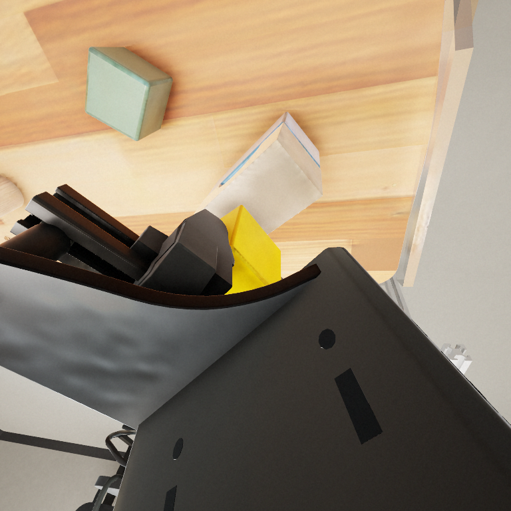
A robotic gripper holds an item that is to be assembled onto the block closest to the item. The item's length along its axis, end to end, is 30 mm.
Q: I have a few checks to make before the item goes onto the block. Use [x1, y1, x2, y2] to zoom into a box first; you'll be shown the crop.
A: [120, 70, 380, 330]
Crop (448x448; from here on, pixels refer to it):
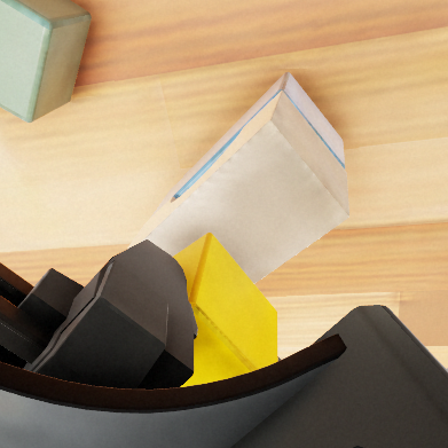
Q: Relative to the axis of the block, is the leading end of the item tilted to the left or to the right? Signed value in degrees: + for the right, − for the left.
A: -4
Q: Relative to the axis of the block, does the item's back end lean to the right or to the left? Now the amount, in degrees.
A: right, 4 degrees
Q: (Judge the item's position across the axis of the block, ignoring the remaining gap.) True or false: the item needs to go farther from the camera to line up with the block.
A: False
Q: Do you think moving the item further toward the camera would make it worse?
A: No
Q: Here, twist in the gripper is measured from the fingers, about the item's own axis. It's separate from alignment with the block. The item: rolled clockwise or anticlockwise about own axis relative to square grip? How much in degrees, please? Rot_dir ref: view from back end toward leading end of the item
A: clockwise, 8 degrees
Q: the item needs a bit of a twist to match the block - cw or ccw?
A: ccw
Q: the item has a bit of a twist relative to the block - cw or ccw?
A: cw
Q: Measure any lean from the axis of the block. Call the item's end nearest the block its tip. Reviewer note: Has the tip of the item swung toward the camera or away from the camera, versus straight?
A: The tip has swung 3° away from the camera.
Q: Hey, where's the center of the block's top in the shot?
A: (220, 245)
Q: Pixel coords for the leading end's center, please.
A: (202, 299)
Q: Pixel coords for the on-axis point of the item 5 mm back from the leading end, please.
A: (199, 310)
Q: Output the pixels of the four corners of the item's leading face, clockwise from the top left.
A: (125, 287), (210, 229), (278, 311), (196, 356)
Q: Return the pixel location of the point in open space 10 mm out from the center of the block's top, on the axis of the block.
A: (212, 265)
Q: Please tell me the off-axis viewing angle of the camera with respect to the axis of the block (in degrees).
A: 31 degrees
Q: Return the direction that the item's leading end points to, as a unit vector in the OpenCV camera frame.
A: [0.07, -0.60, 0.80]
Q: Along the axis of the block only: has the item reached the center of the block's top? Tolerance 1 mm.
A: no
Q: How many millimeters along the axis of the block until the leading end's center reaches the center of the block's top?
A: 12 mm
